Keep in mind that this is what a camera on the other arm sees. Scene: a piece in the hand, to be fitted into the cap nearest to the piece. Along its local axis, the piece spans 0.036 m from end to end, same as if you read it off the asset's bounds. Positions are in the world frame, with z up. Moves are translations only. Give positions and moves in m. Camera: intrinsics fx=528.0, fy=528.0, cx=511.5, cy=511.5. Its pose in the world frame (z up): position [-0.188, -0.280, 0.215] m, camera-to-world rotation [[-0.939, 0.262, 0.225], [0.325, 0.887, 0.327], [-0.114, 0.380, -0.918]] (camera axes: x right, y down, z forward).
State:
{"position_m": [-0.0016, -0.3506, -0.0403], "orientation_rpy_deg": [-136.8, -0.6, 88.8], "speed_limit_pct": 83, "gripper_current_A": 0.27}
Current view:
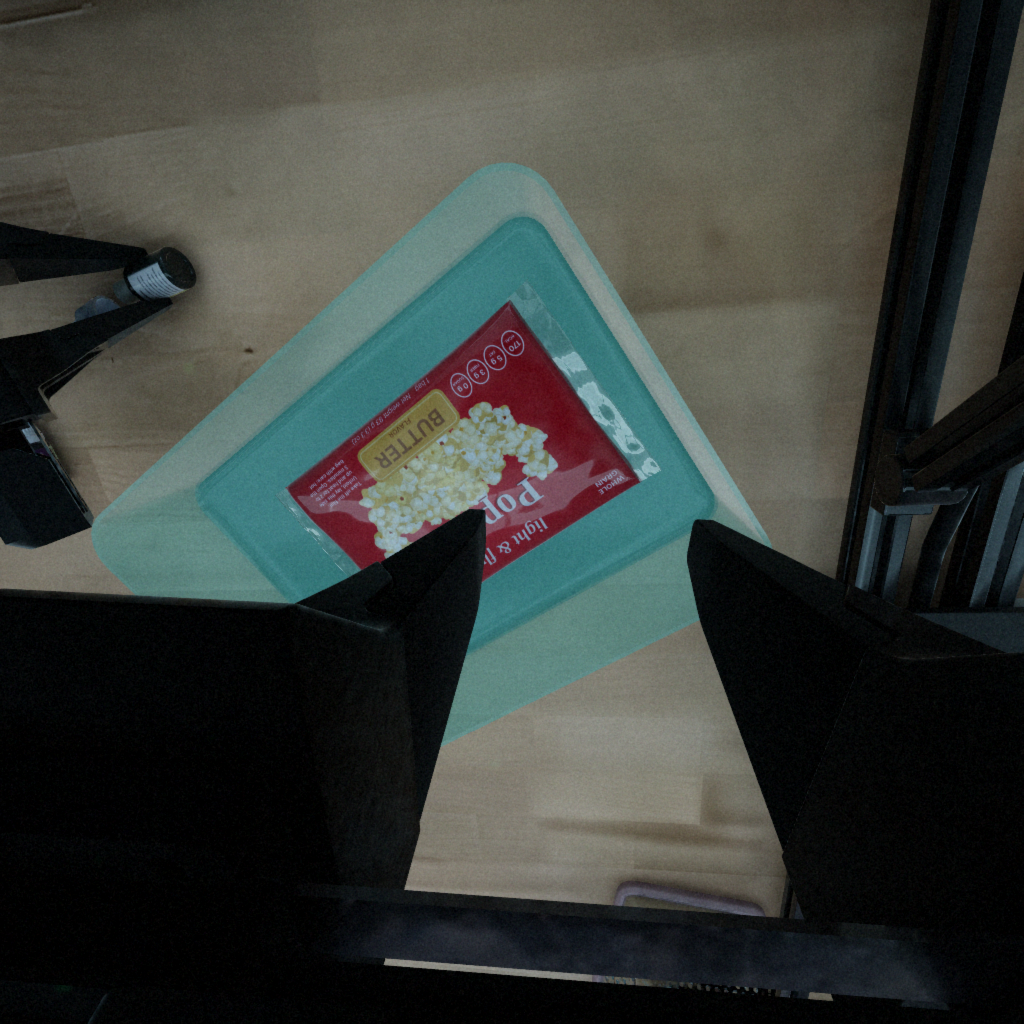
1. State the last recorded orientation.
[-136.8, -0.6, 88.8]
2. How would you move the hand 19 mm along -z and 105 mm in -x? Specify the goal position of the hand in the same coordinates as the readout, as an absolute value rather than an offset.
[-0.1066, -0.3506, -0.0593]
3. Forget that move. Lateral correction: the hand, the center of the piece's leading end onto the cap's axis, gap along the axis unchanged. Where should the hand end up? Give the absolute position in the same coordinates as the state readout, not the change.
[-0.0016, -0.3452, -0.0398]
